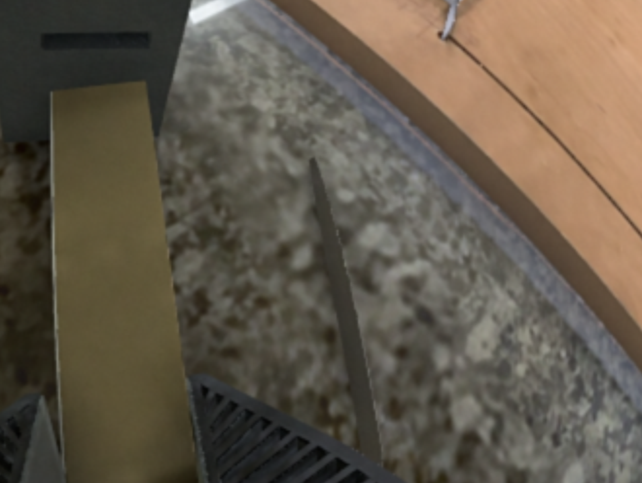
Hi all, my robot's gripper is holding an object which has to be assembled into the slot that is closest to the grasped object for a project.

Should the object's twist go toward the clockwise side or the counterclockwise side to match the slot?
clockwise
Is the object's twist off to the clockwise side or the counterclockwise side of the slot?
counterclockwise
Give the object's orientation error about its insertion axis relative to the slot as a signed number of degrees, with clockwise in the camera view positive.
-8.1°
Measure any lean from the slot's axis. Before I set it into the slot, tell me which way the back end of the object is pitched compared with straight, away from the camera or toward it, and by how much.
Toward the camera by 7.6°
